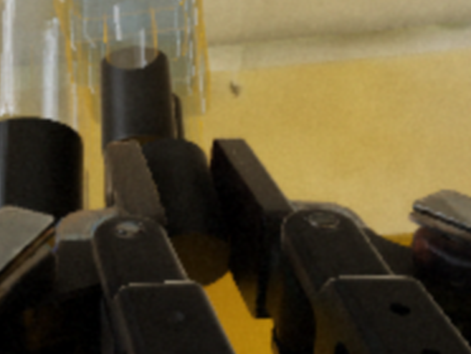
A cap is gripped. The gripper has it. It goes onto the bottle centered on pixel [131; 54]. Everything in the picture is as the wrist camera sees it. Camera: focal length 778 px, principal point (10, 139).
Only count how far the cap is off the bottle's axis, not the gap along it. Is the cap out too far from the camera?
Yes
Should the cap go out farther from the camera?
No
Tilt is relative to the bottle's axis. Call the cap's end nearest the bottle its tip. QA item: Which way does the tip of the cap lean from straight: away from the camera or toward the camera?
The tip leans 16° away from the camera.
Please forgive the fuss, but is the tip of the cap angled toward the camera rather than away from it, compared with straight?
No
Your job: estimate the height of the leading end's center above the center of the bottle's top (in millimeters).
28 mm
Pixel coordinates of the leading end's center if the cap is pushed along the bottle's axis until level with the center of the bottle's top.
(157, 67)
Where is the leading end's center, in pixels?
(165, 168)
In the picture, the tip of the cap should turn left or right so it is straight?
right
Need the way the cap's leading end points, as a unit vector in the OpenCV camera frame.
[-0.01, -0.68, 0.74]
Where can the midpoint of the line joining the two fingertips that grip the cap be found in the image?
(172, 180)
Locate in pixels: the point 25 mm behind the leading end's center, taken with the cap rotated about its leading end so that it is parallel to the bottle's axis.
(174, 272)
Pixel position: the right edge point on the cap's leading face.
(208, 163)
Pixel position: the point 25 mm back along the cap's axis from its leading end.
(185, 254)
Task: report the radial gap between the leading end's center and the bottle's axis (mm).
9 mm
